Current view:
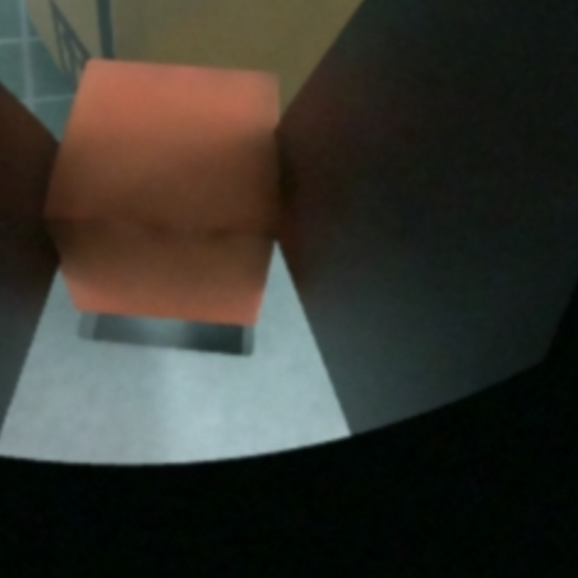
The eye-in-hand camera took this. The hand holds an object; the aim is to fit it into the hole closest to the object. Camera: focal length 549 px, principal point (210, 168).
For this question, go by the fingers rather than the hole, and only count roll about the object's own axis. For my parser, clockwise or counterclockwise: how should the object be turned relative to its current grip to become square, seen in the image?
counterclockwise
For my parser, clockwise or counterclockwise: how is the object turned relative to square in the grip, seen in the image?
clockwise
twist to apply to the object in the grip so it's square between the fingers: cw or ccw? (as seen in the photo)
ccw
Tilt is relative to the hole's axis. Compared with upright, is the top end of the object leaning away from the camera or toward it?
toward
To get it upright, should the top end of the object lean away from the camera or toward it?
away
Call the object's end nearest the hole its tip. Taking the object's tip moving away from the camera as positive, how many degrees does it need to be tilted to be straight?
-3°
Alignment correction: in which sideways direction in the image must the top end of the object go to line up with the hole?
Right
